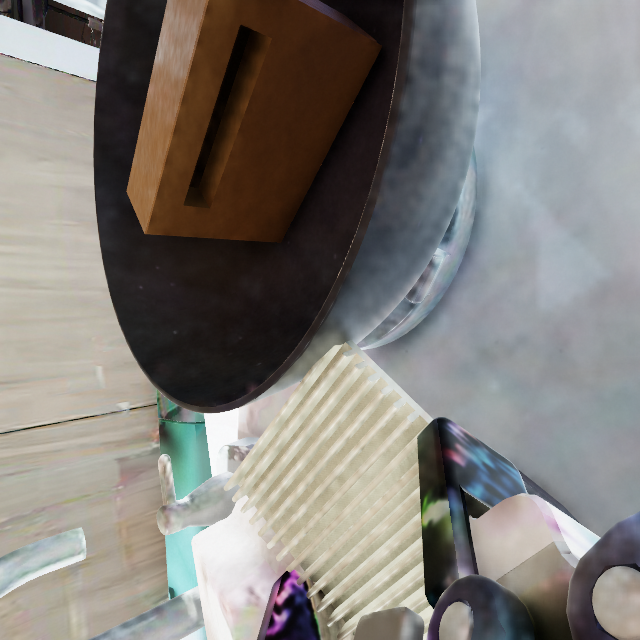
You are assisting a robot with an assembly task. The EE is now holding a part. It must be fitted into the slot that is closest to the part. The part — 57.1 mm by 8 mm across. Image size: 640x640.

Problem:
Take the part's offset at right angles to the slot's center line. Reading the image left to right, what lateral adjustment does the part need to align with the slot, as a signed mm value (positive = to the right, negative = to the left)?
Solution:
+27.3 mm

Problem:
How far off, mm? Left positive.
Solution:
27.3 mm

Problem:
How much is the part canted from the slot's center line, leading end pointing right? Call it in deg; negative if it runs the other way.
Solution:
-13

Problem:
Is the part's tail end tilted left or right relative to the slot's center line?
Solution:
right

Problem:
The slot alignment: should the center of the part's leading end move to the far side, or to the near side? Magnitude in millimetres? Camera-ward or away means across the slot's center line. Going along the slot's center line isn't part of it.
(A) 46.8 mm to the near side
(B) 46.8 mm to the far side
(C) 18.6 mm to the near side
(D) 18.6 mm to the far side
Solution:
C

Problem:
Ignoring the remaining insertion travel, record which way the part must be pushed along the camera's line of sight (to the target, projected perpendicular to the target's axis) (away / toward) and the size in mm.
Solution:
Toward, 18.6 mm

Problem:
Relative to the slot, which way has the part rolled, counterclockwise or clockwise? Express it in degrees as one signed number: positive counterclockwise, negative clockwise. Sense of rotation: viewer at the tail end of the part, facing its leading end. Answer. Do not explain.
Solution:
-10

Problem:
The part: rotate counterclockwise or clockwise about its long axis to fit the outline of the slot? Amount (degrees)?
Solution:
counterclockwise, 10°

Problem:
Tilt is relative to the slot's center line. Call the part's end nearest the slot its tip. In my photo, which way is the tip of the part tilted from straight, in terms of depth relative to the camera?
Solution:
Toward the camera

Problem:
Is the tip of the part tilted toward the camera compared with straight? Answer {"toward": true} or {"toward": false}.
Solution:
{"toward": true}

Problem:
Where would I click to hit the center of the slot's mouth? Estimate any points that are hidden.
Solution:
[222, 130]

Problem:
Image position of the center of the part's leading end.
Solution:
[279, 418]

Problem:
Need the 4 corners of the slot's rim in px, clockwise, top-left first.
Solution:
[240, 24], [272, 38], [210, 208], [183, 205]

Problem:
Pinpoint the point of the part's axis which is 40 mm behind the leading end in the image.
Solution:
[392, 548]

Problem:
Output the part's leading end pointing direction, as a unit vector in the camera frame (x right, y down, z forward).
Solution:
[-0.67, -0.66, 0.34]

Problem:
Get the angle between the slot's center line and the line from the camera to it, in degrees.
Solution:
35°

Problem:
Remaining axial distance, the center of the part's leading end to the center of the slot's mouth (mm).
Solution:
86.2 mm

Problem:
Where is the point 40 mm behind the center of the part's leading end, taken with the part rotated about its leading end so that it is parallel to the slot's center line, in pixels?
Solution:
[359, 577]

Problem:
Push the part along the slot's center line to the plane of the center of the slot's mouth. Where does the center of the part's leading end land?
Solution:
[175, 210]
